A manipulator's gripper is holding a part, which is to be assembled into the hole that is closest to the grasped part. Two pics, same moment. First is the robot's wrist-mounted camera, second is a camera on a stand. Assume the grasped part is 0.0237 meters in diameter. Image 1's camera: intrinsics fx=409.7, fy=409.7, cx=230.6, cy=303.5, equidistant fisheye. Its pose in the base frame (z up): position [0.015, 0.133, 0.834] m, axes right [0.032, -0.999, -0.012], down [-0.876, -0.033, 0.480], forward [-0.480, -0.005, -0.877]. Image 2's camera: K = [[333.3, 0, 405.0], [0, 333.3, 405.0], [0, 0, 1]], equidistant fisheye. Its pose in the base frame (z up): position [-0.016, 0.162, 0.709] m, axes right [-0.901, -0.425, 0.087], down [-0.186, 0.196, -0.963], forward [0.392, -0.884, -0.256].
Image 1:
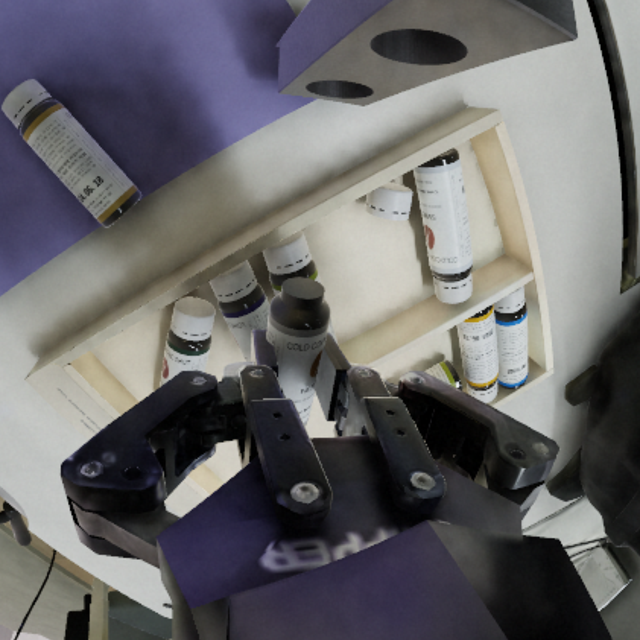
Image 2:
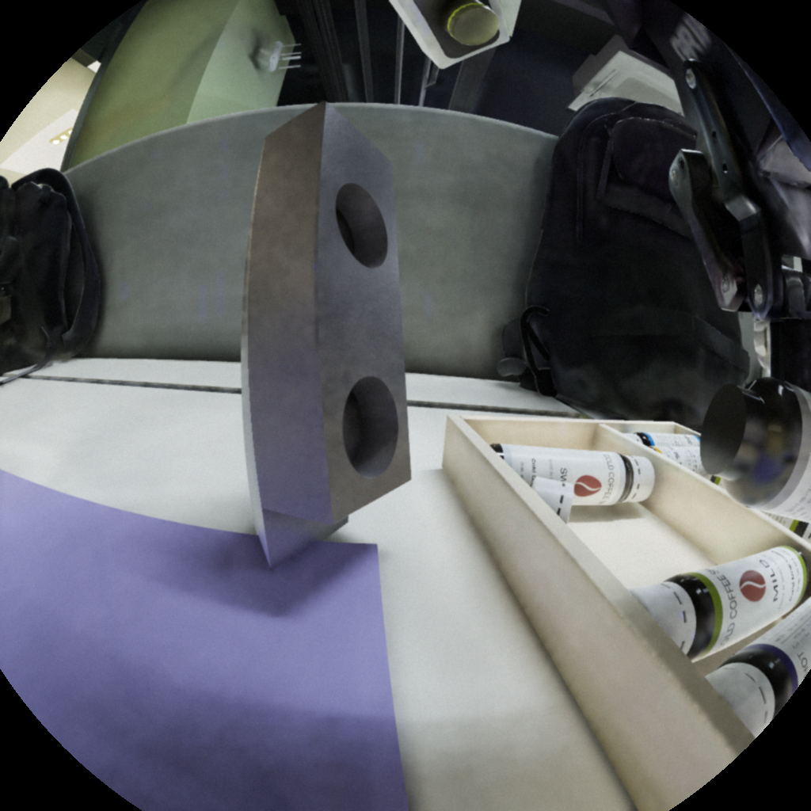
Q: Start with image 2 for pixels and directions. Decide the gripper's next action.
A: Swing the part's back end 16° toward the top of the picture and 5° nearer to the camera, pivoting on its leading end. Shift the part 2.2 mm toward the top of the picture and 8.4 mm further from the camera. Then slide it straight in.
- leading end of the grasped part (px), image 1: (303, 287)
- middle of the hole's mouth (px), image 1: (339, 89)
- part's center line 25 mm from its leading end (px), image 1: (295, 342)
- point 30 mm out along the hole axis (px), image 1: (336, 170)
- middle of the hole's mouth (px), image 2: (373, 427)
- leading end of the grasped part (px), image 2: (721, 428)
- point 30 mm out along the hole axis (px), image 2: (499, 425)
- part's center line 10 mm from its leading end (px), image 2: (758, 441)
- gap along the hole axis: 73.4 mm
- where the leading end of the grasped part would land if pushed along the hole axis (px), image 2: (353, 436)
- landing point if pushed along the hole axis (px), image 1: (316, 86)
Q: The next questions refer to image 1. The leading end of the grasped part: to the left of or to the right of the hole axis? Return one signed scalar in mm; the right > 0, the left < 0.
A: -8.4
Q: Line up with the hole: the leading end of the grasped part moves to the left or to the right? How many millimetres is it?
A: 8.4 mm right
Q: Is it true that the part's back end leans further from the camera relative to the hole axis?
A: yes
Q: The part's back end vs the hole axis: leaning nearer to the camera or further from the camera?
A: further
